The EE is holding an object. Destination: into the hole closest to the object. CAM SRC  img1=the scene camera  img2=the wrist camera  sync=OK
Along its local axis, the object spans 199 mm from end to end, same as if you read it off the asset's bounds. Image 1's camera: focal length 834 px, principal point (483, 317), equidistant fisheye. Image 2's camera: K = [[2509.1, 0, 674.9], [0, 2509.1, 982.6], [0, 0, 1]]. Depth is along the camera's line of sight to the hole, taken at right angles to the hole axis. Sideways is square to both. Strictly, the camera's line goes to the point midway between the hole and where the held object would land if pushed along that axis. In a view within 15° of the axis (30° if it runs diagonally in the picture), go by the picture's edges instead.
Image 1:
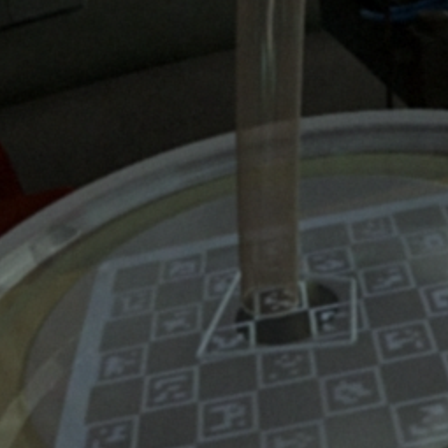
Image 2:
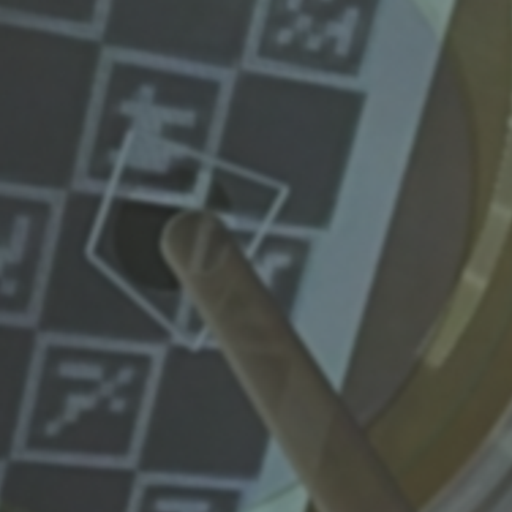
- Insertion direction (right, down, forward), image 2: [-0.51, -0.59, 0.62]
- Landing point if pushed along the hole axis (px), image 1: (271, 307)
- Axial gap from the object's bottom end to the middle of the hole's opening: 0.7 mm
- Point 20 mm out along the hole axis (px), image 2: (290, 340)
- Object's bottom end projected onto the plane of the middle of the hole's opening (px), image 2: (192, 238)
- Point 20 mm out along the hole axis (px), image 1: (231, 126)
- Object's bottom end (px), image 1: (269, 301)
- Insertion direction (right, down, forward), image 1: [0.05, 0.81, 0.59]
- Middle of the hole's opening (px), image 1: (270, 306)
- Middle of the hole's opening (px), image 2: (192, 240)

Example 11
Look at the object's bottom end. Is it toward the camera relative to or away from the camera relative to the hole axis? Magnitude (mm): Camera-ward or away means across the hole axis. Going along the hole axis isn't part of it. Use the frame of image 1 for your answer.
0.1 mm toward
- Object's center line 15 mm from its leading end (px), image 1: (267, 166)

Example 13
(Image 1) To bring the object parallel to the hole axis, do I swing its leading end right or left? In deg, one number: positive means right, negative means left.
9.8

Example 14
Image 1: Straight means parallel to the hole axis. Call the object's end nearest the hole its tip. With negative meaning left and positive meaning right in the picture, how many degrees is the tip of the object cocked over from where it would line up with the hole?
-9.8°
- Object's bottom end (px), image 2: (196, 242)
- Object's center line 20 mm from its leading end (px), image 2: (254, 335)

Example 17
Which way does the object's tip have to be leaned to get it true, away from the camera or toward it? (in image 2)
Toward

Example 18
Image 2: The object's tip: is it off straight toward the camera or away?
Away, by 8.4°.
